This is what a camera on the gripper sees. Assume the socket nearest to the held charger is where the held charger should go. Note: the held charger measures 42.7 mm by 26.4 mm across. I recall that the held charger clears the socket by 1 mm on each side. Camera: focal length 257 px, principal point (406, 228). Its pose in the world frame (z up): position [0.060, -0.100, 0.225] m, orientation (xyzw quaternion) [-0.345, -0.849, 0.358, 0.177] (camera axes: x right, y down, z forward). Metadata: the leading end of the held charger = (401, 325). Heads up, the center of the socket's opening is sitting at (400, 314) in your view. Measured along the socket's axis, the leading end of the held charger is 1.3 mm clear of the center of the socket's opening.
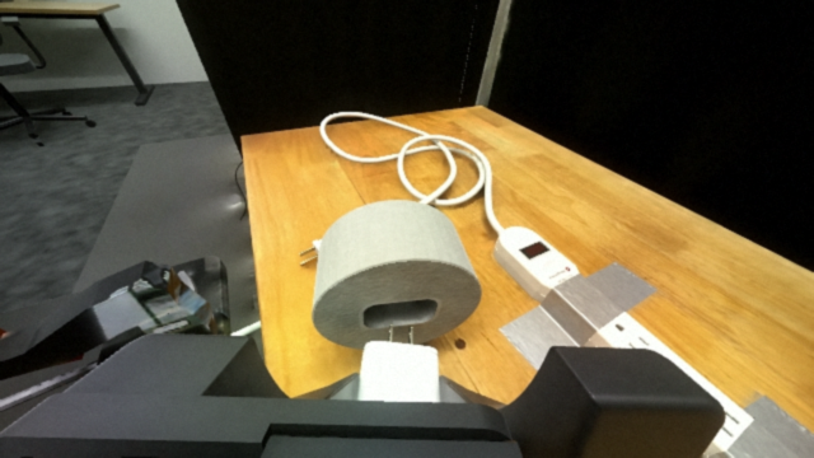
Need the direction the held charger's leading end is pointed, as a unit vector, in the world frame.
[-0.73, -0.69, 0.02]
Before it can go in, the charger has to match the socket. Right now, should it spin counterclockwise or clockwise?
counterclockwise
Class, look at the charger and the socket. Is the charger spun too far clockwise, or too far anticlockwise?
clockwise
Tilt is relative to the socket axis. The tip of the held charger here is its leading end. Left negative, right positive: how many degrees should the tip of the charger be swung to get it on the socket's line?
-11°
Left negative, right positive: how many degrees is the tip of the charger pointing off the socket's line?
11°
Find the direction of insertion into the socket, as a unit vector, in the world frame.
[-0.59, -0.81, 0.00]
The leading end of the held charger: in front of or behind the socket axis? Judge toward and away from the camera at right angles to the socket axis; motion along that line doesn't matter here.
Behind
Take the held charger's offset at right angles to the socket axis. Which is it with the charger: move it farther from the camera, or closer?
Move it closer to the camera, 12 mm.
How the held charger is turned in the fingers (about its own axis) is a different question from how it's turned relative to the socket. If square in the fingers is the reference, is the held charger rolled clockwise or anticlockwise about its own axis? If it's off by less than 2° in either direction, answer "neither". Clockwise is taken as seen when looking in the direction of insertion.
Clockwise
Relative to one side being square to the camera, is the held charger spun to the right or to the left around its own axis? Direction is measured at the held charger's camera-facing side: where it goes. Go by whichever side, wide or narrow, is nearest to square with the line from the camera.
Right
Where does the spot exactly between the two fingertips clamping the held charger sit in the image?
(396, 380)
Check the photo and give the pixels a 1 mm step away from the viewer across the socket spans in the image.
0.8
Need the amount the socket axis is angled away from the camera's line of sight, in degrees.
62
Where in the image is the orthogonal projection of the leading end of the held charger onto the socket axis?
(401, 316)
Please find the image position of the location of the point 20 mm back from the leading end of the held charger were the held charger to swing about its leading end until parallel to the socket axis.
(406, 358)
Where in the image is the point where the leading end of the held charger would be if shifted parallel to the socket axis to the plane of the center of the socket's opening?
(400, 323)
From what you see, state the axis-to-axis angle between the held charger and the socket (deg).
11
